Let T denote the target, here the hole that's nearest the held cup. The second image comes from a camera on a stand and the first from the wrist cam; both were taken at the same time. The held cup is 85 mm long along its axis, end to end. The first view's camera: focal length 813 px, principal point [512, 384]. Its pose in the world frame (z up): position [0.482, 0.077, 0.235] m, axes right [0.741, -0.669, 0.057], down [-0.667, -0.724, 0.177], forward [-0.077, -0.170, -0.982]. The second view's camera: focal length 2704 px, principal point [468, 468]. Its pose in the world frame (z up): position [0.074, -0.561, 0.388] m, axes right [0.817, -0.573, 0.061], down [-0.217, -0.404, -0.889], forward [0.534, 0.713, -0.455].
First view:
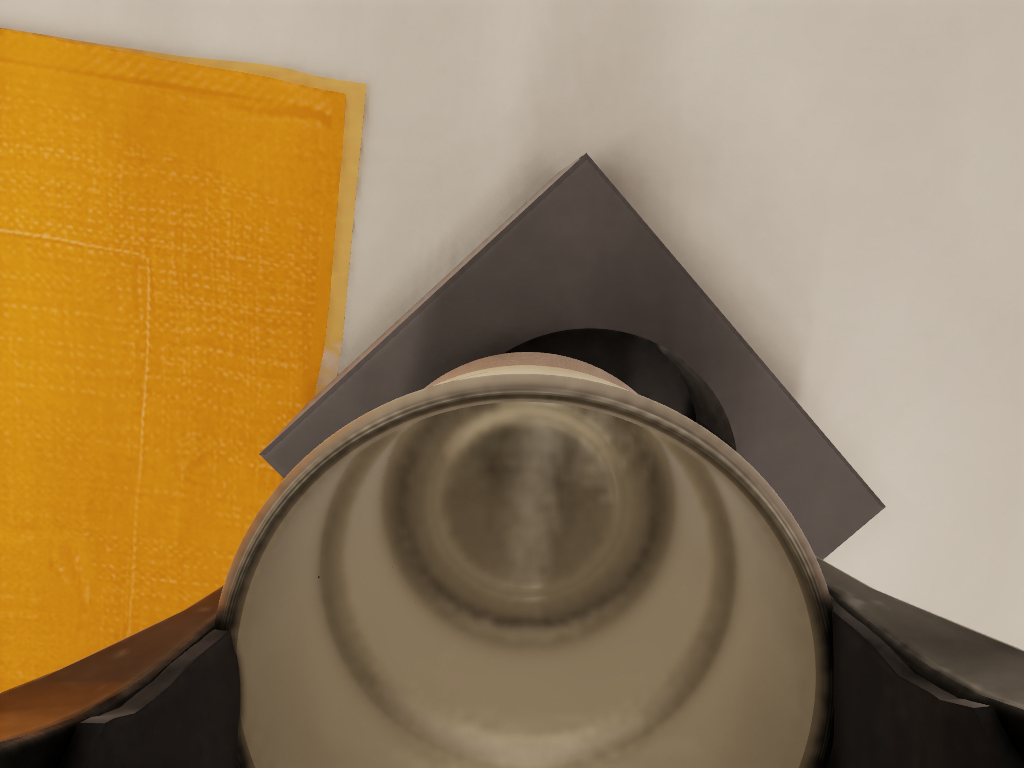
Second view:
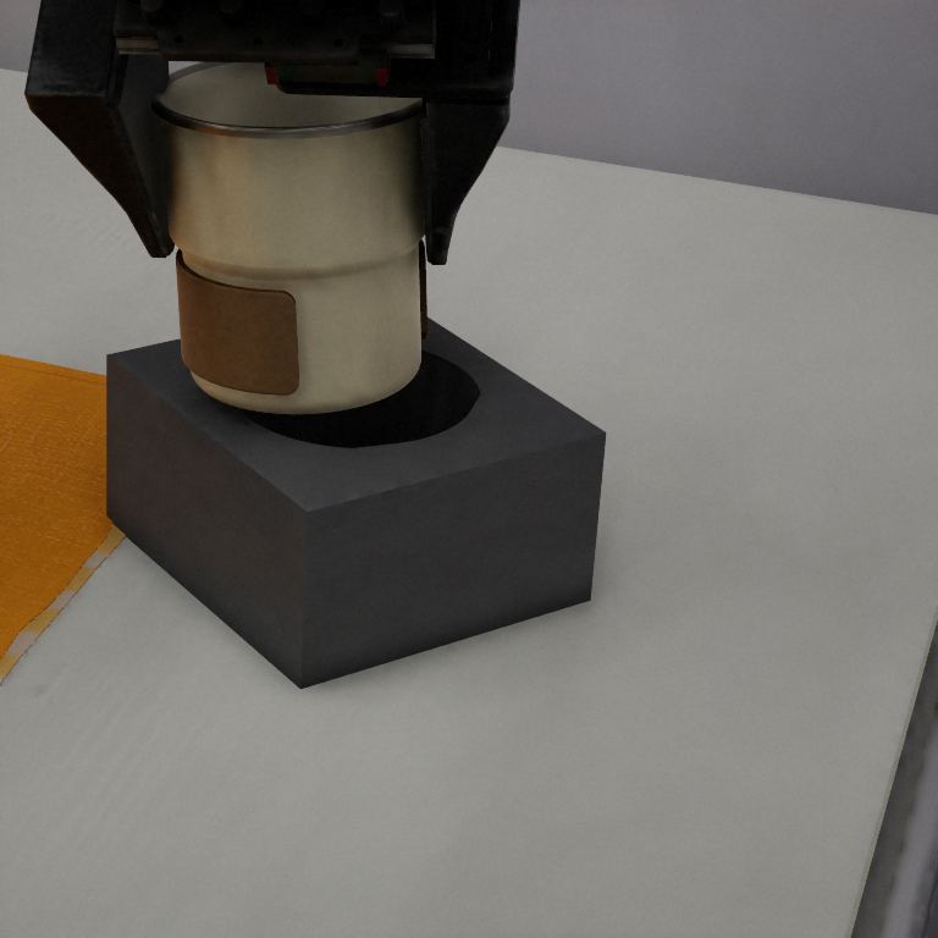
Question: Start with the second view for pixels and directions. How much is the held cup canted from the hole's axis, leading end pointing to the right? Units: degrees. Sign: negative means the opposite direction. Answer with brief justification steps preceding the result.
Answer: Leading end at [306, 375]
50 mm back along its center line: [299, 208]
If it were straight, that would be at [312, 211]
The difference has a component of 13.3 px to the left
At about 3.63 px/mm, that's 13.3 / 3.63 = 3.7 mm
Its back end leans asin(3.7 / 50) = 4° that way, so its leading end points to the right
=> 4
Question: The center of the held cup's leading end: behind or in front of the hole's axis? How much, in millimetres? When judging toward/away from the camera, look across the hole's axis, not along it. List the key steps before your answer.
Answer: The second view: leading end at [306, 375], hole at [355, 391]
The first view: leading end at [527, 501], hole at [586, 482]
Let g be the gap along the axis, d the offset away from the second view's camera, and s the offset to the right in the second view
s ≈ -14.3 mm
In the second view it looks 3.9 mm out along the axis: 0.9 g + 0.43 d = 3.9
In the first view it looks -2.0 mm out along the axis: 0.33 g - 0.9 d + 0.29 s = -2.0
Solving: g = 4.7 mm, d = -0.7 mm
=> 0.7 mm in front
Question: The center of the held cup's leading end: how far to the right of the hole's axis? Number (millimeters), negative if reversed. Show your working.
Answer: Leading end at [306, 375], hole at [355, 391]
Gap along the axis ≈ 4.7 mm
Pushed straight in, it lands at [305, 390]
Its miss has a component of 50.2 px to the left
Scale that way ≈ 3.51 px/mm
Offset = 50.2 / 3.51 = 14.3 mm
=> -14.3
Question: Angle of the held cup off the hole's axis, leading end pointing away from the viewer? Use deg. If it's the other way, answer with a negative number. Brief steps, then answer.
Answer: Leading end at [306, 375]
50 mm back along its center line: [299, 208]
If it were straight, that would be at [312, 211]
The difference has a component of 3.7 px away from the viewer
At about 1.35 px/mm, that's 3.7 / 1.35 = 2.7 mm
Its back end leans asin(2.7 / 50) = 3° that way, so its leading end points toward the viewer
=> -3
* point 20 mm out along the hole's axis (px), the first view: [600, 510]
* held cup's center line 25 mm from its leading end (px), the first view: [526, 537]
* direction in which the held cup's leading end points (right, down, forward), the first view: [0.02, -0.14, 0.99]
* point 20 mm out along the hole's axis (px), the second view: [358, 327]
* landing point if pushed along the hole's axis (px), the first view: [525, 494]
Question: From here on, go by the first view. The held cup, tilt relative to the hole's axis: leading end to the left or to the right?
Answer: right
